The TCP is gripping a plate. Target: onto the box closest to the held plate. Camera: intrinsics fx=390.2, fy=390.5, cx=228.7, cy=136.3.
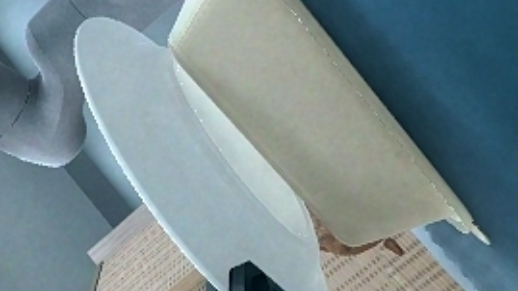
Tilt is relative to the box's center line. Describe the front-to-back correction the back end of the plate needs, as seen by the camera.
Leaning toward the camera
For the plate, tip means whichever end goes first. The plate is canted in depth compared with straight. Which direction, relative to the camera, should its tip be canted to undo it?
Away from the camera
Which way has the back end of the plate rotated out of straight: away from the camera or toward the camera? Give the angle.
Away from the camera, 3°
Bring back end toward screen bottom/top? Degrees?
Toward screen bottom, 4°
